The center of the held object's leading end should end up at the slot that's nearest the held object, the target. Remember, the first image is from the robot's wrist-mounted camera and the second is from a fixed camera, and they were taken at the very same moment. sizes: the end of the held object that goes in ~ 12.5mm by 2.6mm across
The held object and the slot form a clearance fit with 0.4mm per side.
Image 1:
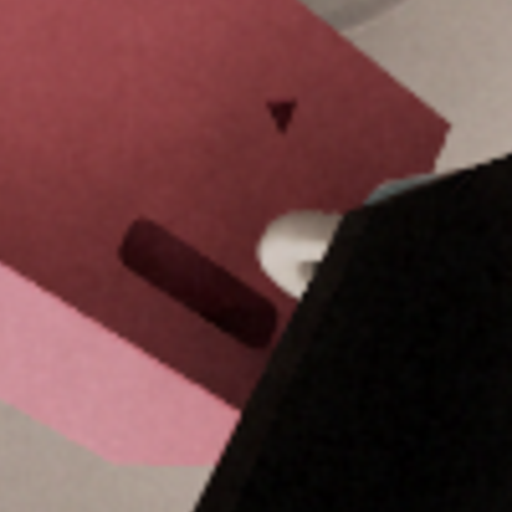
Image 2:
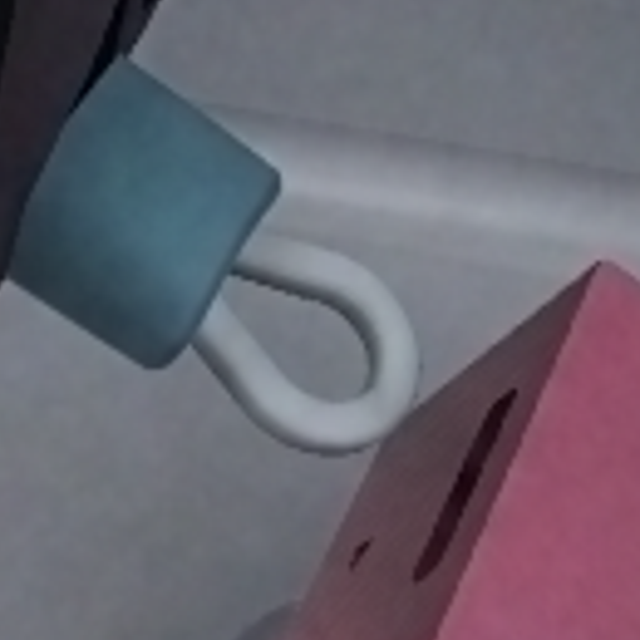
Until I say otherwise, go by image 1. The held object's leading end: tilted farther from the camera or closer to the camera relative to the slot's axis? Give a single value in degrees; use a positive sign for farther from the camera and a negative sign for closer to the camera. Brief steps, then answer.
If it were straight, the held object would be seen about 39° from end-on
It's seen about 39° from end-on
Its back end leans 39 - 39 = 0°
So: 0

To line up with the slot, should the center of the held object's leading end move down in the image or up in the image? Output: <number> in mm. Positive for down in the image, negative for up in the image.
0.0

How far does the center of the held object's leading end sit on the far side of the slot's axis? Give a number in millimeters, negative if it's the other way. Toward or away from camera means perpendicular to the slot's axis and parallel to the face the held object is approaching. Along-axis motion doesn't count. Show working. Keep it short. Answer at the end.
Image 1: leading end at (292, 277), slot at (201, 285)
Image 2: leading end at (408, 410), slot at (465, 483)
Let g be the gap along the axis, d the offset away from image 1's camera, and s the offset downward in image 1
s ≈ 0.0 mm
In image 1 it looks 5.7 mm out along the axis: 0.6 g + 0.8 d = 5.7
In image 2 it looks 5.0 mm out along the axis: 0.96 g + 0.24 d - 0.11 s = 5.0
Solving: g = 4.2 mm, d = 4.0 mm
So: +4.0

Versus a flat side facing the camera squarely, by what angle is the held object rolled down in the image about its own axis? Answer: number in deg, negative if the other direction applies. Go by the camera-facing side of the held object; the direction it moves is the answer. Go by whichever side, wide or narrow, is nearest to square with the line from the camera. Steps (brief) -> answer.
Across its leading end, its midline runs from (284, 295) to (300, 259)
Square to the camera, that would run from (292, 297) to (291, 256)
So it's rolled about 31° up in the image
So: -31

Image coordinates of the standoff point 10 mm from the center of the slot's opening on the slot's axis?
(302, 276)

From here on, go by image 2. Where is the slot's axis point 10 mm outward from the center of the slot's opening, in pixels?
(316, 382)

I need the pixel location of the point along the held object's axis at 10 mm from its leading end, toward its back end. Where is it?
(264, 311)

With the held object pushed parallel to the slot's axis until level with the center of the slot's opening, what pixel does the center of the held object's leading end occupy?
(466, 450)

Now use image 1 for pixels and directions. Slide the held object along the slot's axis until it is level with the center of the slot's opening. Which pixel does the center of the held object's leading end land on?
(251, 280)
